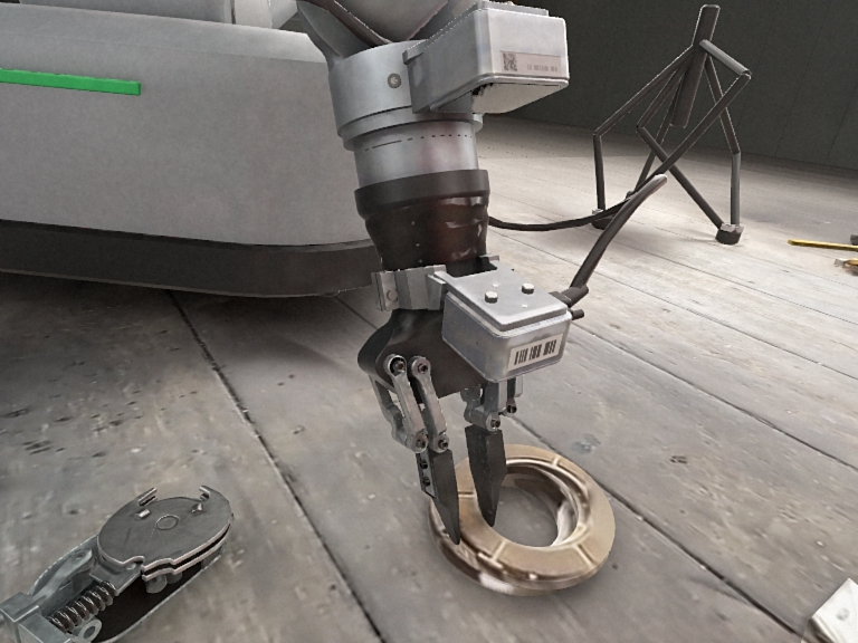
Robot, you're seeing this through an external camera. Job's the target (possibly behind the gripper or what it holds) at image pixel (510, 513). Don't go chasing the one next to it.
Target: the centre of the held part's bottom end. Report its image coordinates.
(525, 510)
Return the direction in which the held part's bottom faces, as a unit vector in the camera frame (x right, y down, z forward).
[-0.05, 0.87, 0.49]
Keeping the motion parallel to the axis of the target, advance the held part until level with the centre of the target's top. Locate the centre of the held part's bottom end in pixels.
(524, 517)
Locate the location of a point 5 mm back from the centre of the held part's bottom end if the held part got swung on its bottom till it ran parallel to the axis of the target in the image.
(527, 504)
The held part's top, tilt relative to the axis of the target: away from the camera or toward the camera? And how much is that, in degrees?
toward, 4°
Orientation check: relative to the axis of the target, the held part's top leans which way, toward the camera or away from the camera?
toward
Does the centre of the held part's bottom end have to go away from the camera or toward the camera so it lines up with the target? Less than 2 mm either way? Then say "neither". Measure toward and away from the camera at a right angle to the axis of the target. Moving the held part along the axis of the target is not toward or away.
neither
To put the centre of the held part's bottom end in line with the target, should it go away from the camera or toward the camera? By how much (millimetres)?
away, 0.2 mm
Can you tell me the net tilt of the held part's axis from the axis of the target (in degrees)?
4°
